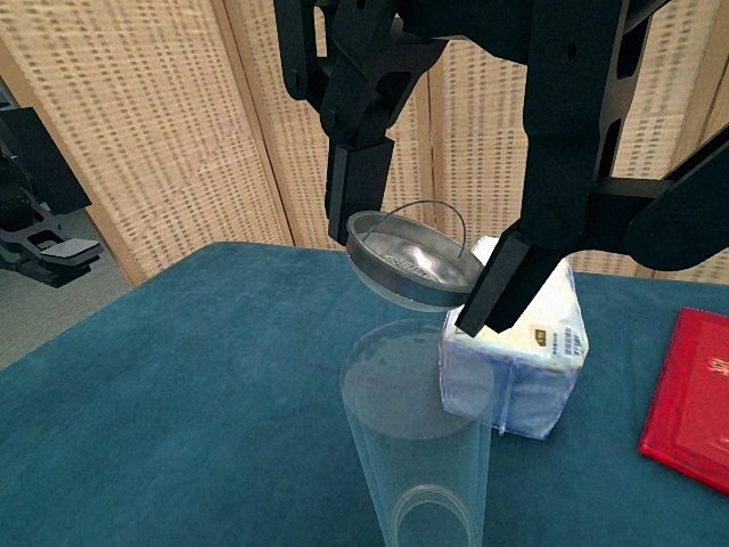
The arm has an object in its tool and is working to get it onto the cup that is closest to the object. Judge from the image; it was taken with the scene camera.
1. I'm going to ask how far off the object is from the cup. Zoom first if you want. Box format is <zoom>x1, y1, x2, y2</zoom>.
<zoom>190, 20, 630, 460</zoom>
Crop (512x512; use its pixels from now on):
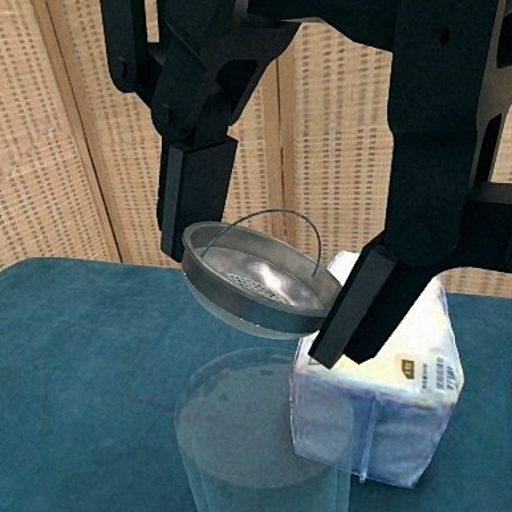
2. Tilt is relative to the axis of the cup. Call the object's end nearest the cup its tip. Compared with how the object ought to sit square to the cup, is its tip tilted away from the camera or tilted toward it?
Toward it
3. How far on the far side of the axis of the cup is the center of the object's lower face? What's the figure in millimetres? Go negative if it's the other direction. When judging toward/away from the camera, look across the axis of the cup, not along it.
0.1
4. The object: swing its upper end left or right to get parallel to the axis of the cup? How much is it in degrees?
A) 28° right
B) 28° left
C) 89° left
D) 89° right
B
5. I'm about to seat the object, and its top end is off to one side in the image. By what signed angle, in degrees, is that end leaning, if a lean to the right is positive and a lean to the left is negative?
28°
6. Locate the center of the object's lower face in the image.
[246, 302]
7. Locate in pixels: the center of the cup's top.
[259, 404]
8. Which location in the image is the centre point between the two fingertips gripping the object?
[257, 283]
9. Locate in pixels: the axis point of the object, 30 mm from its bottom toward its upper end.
[288, 214]
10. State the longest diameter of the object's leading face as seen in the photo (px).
128 px
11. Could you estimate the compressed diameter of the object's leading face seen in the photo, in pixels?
57 px
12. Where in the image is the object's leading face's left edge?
[187, 282]
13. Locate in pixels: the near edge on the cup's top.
[269, 489]
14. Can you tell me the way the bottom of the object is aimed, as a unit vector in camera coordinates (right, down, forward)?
[-0.33, 0.82, 0.47]
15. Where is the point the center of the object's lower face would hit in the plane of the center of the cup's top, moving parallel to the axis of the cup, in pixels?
[258, 403]
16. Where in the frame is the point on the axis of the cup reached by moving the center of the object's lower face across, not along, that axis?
[248, 302]
